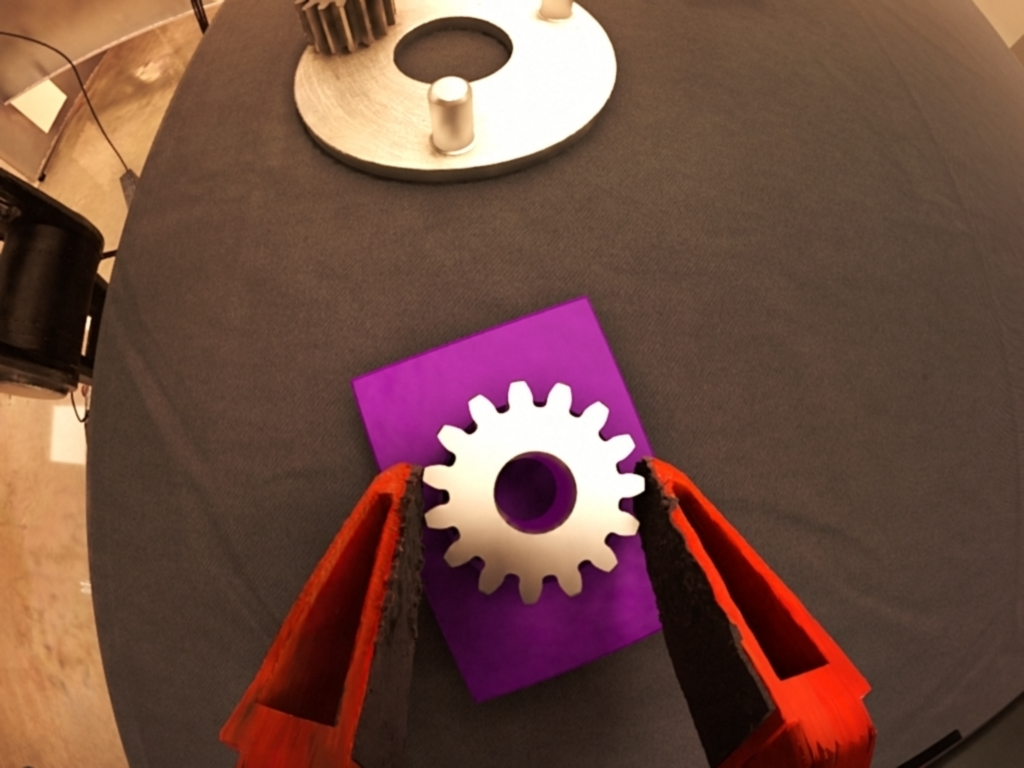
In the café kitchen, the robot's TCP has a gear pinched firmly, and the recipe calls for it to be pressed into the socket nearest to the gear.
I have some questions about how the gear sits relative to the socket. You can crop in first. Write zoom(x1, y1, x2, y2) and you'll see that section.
zoom(330, 310, 720, 700)
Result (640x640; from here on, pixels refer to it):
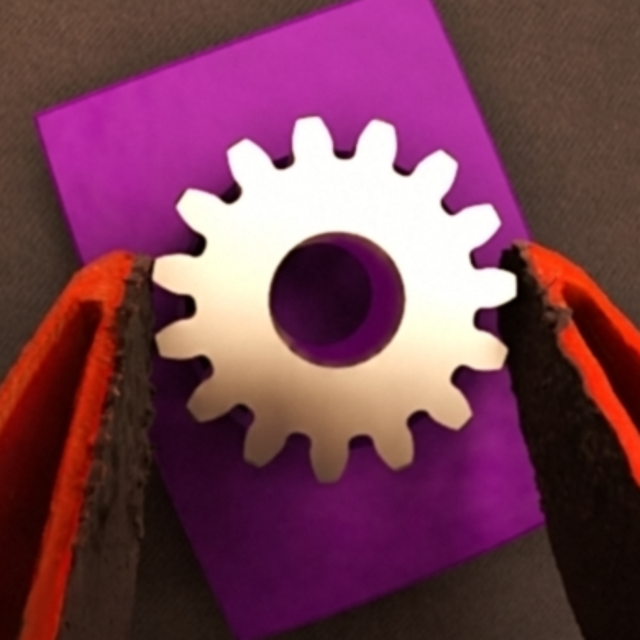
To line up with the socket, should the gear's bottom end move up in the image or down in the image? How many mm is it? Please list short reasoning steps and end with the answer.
Leading end at (320, 294), socket at (331, 301)
Gap along the axis ≈ 2.5 mm
Pushed straight in, it lands at (319, 293)
Its miss has a component of 8.1 px up in the image
Scale that way ≈ 6.73 px/mm
Offset = 8.1 / 6.73 = 1.2 mm
So: 1.2 mm down
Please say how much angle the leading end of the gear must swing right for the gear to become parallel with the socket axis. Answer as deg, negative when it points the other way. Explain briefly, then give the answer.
Leading end at (320, 294)
20 mm back along its center line: (333, 298)
If it were straight, that would be at (332, 298)
The difference has a component of 0.9 px right
At about 8.4 px/mm, that's 0.9 / 8.4 = 0.1 mm
Its tail end leans asin(0.1 / 20) = 0° that way
So: 0
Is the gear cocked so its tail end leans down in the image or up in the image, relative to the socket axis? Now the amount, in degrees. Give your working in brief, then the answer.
Leading end at (320, 294)
20 mm back along its center line: (333, 298)
If it were straight, that would be at (332, 298)
The difference has a component of 0.4 px up in the image
At about 8.35 px/mm, that's 0.4 / 8.35 = 0.0 mm
Its tail end leans asin(0.0 / 20) = 0° that way
So: 0°
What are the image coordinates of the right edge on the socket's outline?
(482, 298)
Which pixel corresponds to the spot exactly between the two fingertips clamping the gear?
(327, 290)
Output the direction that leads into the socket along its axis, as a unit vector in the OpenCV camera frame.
[-0.04, 0.19, 0.98]
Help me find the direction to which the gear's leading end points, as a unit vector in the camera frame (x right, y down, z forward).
[-0.05, 0.20, 0.98]
